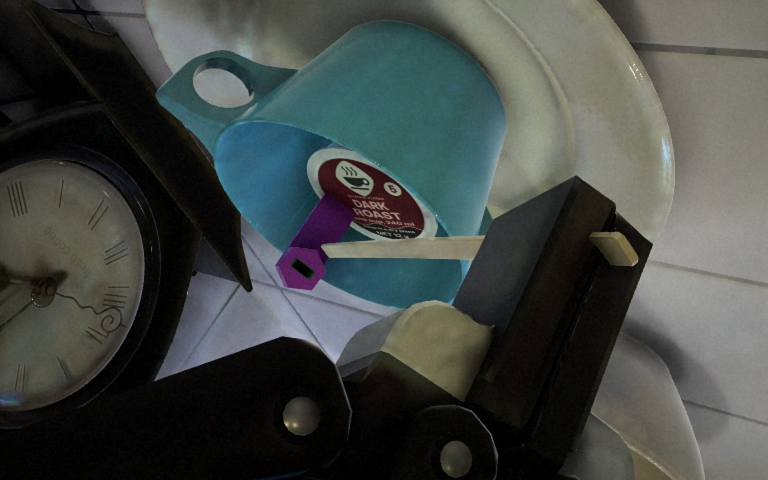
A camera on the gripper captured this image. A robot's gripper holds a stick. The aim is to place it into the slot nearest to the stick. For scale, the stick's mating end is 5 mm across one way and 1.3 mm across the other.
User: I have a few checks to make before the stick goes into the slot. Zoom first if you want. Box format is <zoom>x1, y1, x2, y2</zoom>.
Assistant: <zoom>260, 190, 380, 310</zoom>
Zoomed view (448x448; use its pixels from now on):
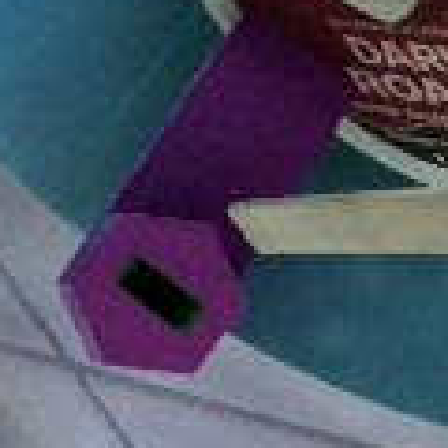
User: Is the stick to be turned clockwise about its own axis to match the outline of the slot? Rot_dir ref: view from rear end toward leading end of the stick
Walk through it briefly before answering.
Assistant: Across its leading end, its midline runs from [230, 204] to [263, 249]
Matched to the slot, that would run from [224, 209] to [269, 244]
So it's rolled about 16° clockwise
Final answer: No
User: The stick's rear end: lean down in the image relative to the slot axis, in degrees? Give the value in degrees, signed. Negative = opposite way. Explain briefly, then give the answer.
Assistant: Leading end at [246, 226]
50 mm back along its center line: [398, 226]
If it were straight, that would be at [341, 222]
The difference has a component of 3.9 px down in the image
At about 14.05 px/mm, that's 3.9 / 14.05 = 0.3 mm
Its rear end leans asin(0.3 / 50) = 0° that way
Final answer: 0
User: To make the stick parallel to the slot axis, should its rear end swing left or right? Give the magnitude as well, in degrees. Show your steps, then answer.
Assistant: Leading end at [246, 226]
50 mm back along its center line: [398, 226]
If it were straight, that would be at [341, 222]
The difference has a component of 57.4 px right
At about 13.85 px/mm, that's 57.4 / 13.85 = 4.1 mm
Its rear end leans asin(4.1 / 50) = 5° that way, so its leading end points left
Final answer: Left, 5°
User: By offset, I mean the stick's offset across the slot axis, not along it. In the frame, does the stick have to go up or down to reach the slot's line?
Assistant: It has to go down in the frame.
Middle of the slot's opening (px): [159, 294]
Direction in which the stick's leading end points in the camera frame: [-0.28, 0.01, 0.96]
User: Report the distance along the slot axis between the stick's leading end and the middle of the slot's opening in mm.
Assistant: Unclear when looking along the axis: roughly 0 to 15 mm. A look from the side would help.
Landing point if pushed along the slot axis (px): [246, 227]
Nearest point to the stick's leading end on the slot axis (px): [160, 294]
